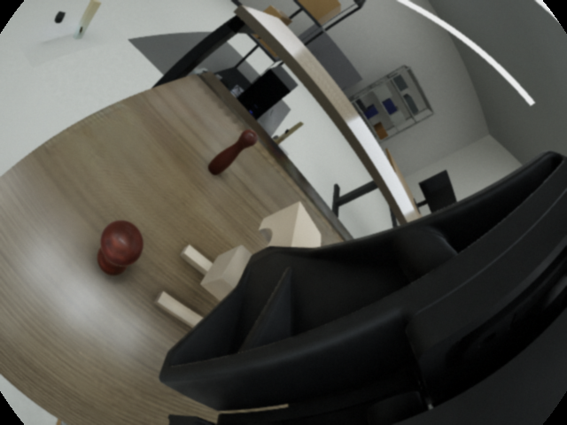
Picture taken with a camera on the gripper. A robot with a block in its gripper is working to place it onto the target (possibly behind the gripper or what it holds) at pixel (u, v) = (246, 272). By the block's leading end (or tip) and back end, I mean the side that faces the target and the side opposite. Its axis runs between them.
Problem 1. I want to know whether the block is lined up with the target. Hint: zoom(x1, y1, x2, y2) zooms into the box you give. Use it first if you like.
zoom(160, 200, 340, 380)
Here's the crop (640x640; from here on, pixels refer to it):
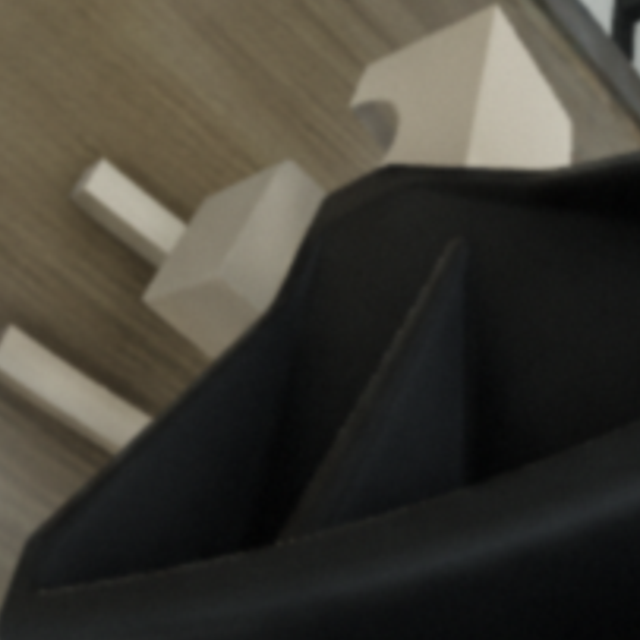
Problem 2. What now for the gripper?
Swing the block's back end 12° closer to the camera, pivoting on its leading end. Shift the block 1.5 mm down in the image and 2.3 mm farther from the camera. Then push it straight on.
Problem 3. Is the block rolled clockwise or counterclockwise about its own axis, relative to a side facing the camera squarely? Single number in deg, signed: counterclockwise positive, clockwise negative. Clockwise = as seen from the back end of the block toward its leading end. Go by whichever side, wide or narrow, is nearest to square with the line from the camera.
34
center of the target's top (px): (308, 259)
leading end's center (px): (374, 227)
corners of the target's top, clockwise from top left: (289, 153), (383, 246), (329, 368), (217, 272)
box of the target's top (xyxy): [217, 153, 383, 368]
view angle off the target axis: 41°
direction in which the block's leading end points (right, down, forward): [-0.84, 0.40, 0.37]
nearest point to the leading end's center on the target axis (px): (386, 232)
